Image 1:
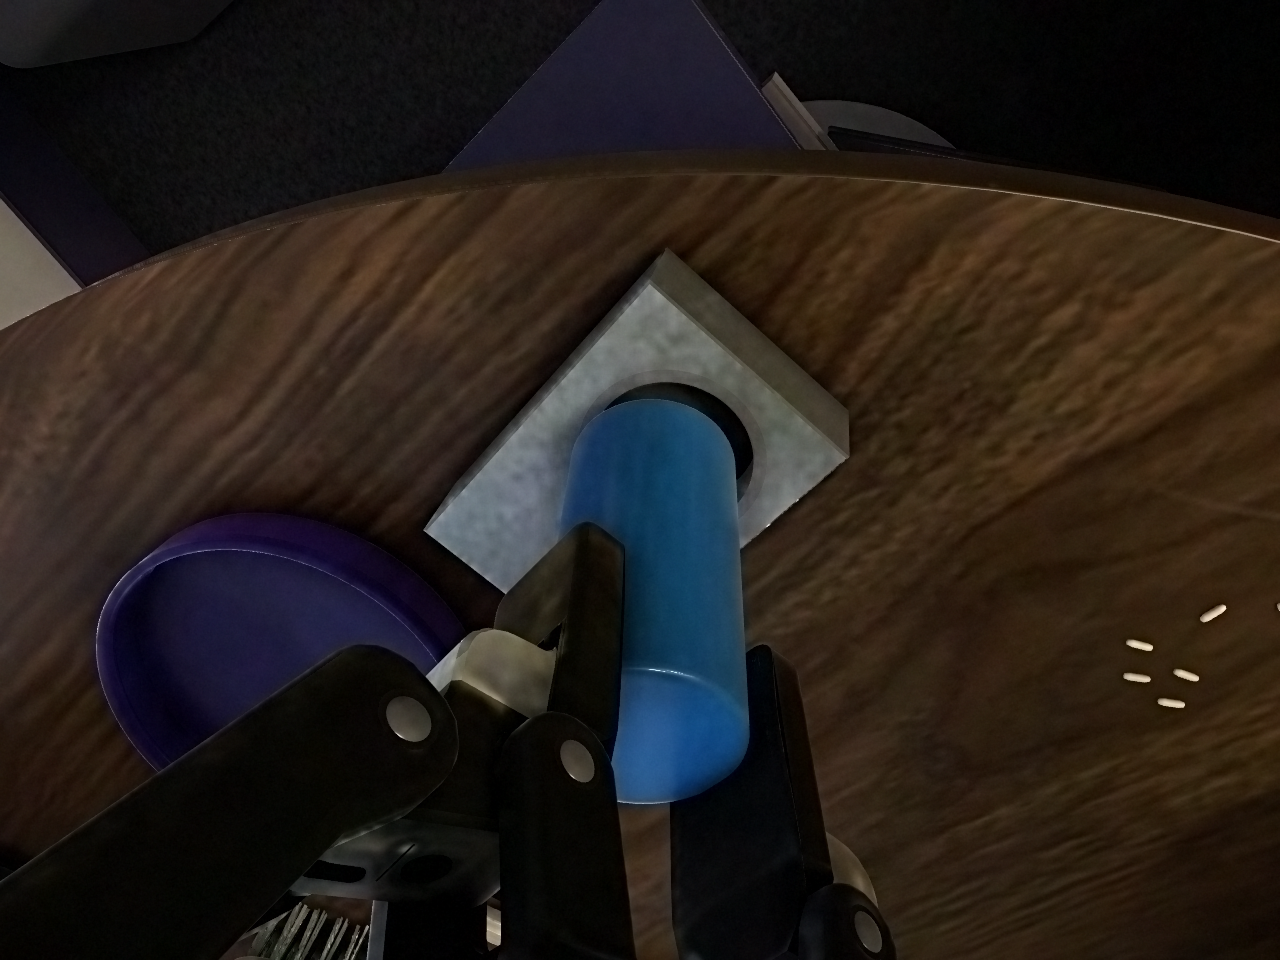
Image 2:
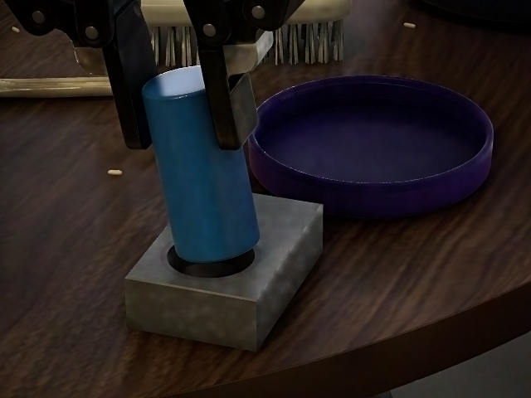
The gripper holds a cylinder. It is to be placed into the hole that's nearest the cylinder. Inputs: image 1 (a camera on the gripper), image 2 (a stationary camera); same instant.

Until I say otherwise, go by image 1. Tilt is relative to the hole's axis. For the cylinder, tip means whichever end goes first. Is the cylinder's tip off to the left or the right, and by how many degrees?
The left, 9°
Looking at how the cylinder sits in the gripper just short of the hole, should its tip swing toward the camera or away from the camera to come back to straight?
Its tip should swing 7° away from the camera.
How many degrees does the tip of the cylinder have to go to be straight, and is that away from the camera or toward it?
7°, away from the camera
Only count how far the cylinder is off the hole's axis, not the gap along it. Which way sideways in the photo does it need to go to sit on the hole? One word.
right
